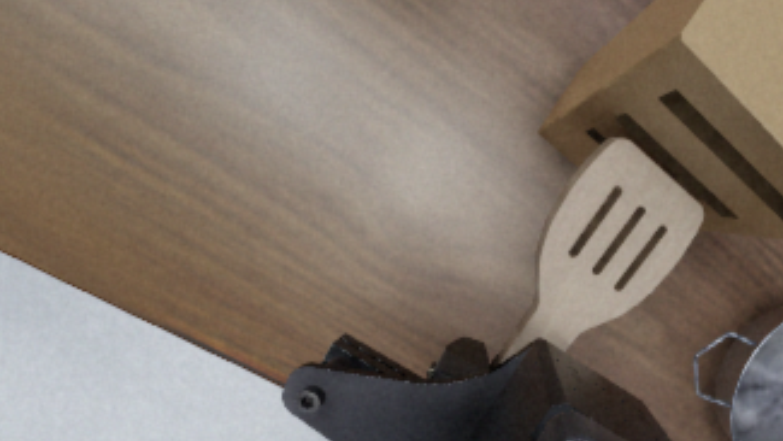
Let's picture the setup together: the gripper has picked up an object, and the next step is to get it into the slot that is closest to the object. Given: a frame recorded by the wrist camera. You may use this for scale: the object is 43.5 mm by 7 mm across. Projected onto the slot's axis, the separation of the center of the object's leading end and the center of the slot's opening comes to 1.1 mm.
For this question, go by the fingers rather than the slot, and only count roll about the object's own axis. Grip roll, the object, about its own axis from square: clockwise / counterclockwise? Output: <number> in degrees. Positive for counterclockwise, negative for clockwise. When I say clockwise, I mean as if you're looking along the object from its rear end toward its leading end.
-13
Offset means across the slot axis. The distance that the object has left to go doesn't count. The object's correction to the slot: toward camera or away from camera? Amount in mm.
Toward camera, 5.8 mm.
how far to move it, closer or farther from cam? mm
closer, 5.8 mm
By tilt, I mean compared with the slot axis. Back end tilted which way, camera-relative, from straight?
Away from the camera.
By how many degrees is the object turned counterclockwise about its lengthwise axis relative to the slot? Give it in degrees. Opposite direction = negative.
-6
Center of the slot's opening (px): (678, 169)
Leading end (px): (662, 171)
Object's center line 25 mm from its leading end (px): (610, 241)
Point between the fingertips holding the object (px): (499, 391)
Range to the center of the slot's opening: 15.2 cm
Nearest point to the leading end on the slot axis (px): (675, 172)
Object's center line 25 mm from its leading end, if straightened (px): (611, 241)
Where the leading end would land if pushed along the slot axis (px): (665, 168)
